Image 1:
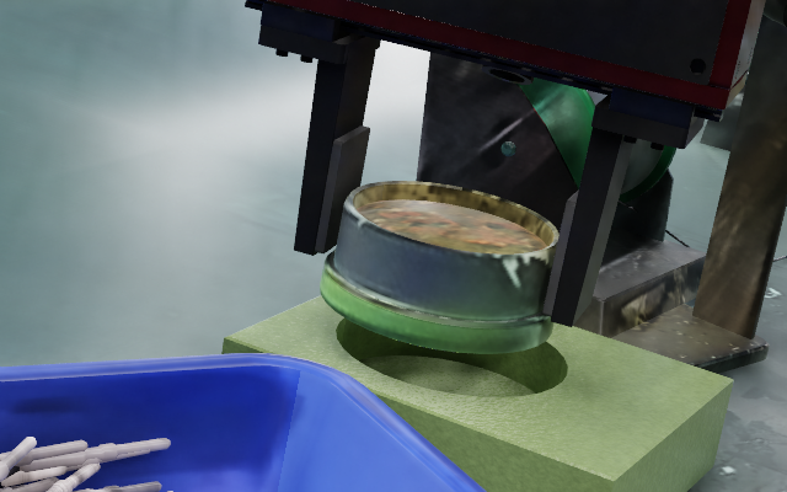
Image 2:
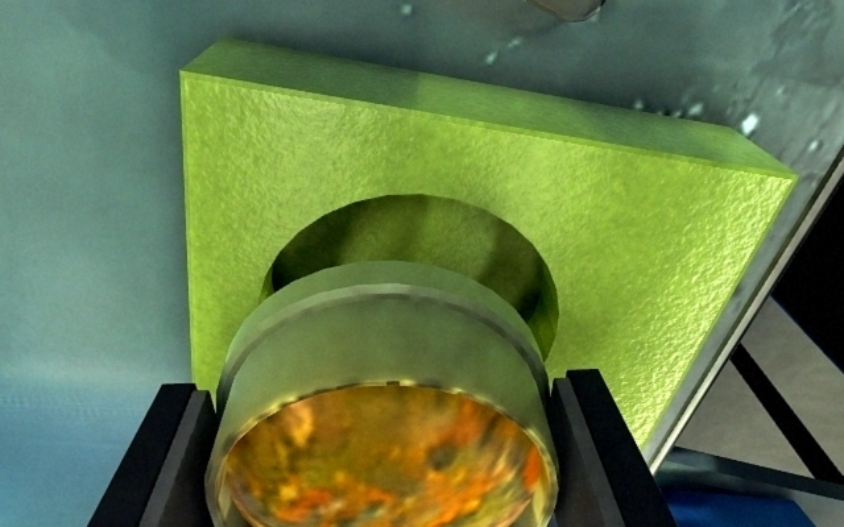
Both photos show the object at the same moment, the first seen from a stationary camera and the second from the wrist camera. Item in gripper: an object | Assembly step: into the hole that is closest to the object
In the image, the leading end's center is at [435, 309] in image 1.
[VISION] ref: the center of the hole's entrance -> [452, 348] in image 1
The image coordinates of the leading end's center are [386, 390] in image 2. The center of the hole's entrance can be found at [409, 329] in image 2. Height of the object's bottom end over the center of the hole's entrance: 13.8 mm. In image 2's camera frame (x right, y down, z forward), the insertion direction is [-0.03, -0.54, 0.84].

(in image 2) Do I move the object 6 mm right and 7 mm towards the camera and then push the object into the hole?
Yes. It's already straight, so go ahead.
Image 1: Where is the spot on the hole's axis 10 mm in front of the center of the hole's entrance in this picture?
[457, 319]
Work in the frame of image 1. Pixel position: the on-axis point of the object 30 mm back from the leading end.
[453, 219]
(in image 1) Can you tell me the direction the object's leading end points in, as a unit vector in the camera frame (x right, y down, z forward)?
[-0.17, 0.93, 0.31]
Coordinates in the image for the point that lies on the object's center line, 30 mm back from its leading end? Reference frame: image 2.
[385, 502]
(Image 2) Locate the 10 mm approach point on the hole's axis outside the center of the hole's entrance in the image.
[410, 356]
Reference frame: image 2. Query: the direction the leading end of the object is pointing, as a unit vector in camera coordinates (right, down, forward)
[-0.05, -0.53, 0.84]
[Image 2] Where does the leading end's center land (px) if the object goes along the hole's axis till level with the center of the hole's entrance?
[387, 351]
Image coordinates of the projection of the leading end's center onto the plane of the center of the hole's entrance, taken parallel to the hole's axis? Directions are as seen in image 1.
[428, 350]
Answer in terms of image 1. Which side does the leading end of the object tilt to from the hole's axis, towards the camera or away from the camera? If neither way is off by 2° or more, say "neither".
neither
